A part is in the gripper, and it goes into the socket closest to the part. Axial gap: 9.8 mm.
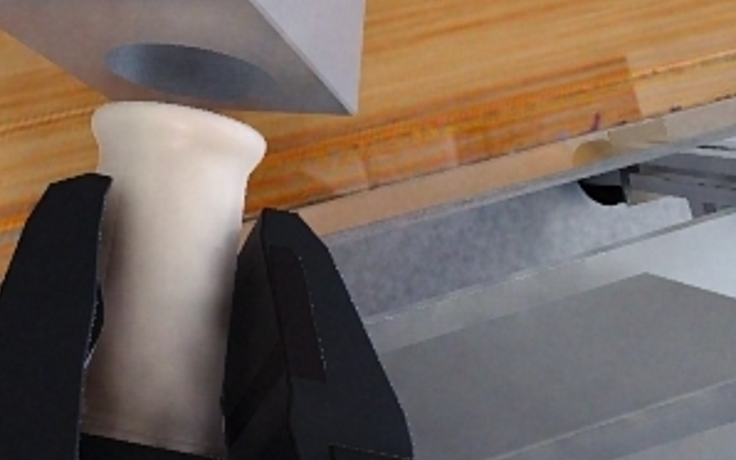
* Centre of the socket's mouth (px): (188, 74)
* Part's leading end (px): (178, 125)
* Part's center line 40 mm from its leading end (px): (141, 370)
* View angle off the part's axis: 76.7 deg
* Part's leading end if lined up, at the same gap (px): (180, 126)

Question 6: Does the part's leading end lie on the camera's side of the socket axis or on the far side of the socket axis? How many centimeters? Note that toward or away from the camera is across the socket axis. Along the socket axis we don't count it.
Camera's side, 0.07 cm

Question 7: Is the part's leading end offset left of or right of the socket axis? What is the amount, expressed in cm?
Left, 0.03 cm

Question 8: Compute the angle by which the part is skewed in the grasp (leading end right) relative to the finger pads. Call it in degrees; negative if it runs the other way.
0.7
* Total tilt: 0.2 deg
